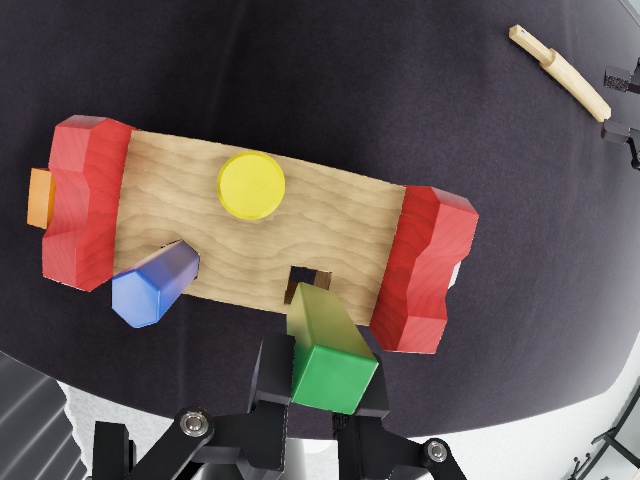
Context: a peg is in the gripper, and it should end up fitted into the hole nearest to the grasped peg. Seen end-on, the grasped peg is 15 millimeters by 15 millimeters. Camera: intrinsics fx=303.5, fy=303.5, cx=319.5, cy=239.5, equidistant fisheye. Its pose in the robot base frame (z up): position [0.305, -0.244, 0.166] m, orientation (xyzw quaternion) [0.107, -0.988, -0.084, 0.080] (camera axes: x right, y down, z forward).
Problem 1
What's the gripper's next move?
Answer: Tilt the peg's back end 5 degrees away from the viewer, pivoting on its leading end. Twist it 8 degrees anticlockwise, as seen from its back end. Move the peg 4.9 mm toward the viewer. Then guide it straight in.

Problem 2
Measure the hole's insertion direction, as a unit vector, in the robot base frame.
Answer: [0.00, 0.00, -1.00]

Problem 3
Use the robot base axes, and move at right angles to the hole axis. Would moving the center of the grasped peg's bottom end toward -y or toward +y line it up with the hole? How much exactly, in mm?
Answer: -y, 4.5 mm

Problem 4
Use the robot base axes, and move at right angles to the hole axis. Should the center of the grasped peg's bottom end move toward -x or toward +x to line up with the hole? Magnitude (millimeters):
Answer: +x, 2.0 mm

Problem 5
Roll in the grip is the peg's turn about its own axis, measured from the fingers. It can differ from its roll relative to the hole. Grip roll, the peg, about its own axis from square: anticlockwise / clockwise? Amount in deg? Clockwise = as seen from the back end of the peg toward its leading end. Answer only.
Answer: Clockwise, 5 degrees

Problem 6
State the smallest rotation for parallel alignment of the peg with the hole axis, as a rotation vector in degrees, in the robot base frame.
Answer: [-5, -3, 0]

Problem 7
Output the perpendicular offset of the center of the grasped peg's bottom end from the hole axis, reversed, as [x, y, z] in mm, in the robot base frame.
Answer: [2.0, -4.5, 0.0]

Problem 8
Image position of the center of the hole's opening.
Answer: (307, 288)

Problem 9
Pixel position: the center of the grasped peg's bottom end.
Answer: (311, 305)

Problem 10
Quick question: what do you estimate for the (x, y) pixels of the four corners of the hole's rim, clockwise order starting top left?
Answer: (291, 265), (331, 272), (322, 310), (283, 303)

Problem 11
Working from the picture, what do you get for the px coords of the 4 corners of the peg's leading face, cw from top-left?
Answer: (299, 280), (337, 293), (323, 328), (285, 317)

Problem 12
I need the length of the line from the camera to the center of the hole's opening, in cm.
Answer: 11.6 cm

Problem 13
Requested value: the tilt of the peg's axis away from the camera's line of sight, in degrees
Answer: 19 degrees

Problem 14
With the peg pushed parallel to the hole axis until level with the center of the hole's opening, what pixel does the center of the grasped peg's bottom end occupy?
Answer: (309, 300)
